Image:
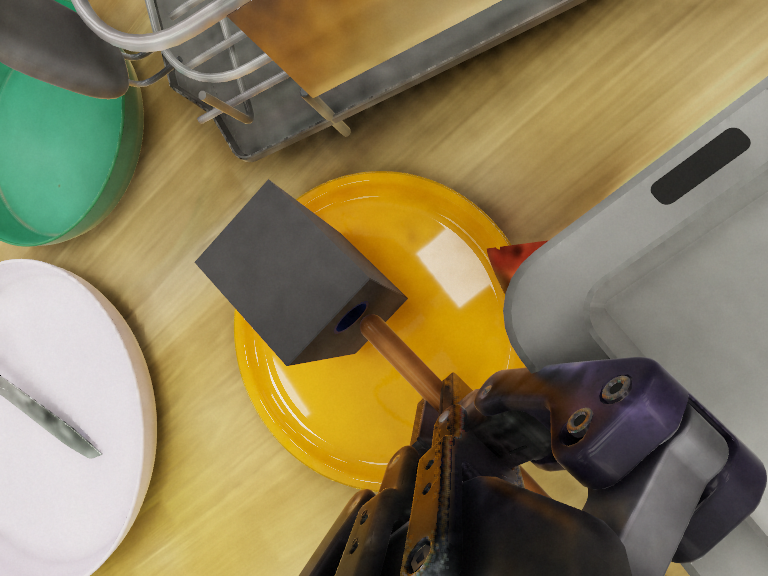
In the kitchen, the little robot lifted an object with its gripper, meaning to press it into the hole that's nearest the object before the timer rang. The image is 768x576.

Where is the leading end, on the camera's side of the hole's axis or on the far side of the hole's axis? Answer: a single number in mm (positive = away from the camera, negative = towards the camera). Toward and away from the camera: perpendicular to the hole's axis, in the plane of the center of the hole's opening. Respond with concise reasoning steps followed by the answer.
Leading end at (363, 317), hole at (351, 317)
Gap along the axis ≈ 2.4 mm
Pushed straight in, it lands at (359, 313)
Its miss has a component of 2.8 px away from the camera
Scale that way ≈ 0.55 px/mm
Offset = 2.8 / 0.55 = 5.1 mm
So: 5.1
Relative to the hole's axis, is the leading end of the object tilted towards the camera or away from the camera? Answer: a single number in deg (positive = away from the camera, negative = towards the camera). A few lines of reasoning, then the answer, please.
If it were straight, the object would be seen about 78° from end-on
It's seen about 85° from end-on
Its back end leans 85 - 78 = 7° away from the camera, so its leading end points towards the camera
So: -7
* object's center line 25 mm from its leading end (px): (405, 361)
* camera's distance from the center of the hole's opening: 16.6 cm
